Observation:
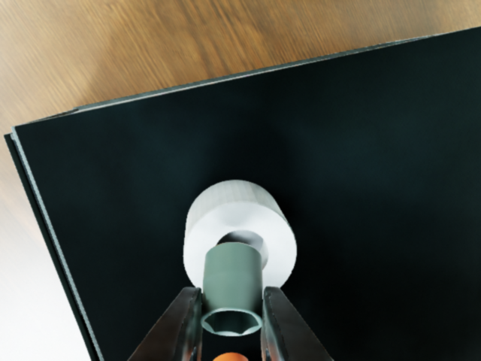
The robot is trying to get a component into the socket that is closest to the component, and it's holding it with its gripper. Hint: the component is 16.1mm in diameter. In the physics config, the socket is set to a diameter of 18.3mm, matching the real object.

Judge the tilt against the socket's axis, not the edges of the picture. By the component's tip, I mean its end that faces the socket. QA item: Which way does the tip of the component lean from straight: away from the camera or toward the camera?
The tip leans 28° toward the camera.
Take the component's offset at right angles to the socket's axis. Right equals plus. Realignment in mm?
2.3 mm
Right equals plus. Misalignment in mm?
-2.3 mm
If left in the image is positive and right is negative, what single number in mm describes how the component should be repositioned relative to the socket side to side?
-2.3 mm
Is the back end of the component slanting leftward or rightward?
It slants leftward.
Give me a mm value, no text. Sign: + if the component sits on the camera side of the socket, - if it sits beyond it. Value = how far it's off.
7.5
